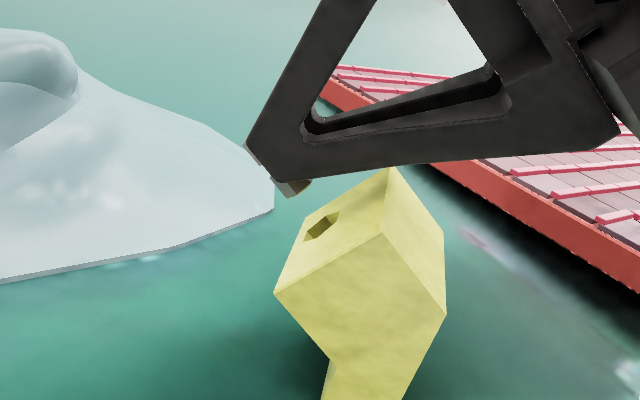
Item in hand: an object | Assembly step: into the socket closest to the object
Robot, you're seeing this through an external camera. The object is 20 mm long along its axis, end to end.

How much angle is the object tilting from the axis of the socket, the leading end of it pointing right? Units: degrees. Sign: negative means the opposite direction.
1
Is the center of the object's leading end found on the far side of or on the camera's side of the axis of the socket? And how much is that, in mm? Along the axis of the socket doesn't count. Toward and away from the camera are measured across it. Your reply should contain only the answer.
1 mm to the far side
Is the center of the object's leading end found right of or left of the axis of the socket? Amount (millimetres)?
2 mm right
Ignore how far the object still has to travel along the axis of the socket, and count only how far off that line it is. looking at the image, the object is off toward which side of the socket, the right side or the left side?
the right side
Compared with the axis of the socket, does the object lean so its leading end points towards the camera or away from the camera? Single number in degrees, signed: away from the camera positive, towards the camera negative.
0
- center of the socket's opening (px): (321, 226)
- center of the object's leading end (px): (301, 188)
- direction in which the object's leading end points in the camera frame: [0.61, 0.75, 0.25]
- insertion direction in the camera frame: [0.60, 0.76, 0.24]
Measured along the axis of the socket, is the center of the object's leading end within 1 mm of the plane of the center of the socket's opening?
no
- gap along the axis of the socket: 11 mm
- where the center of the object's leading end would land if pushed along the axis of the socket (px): (327, 219)
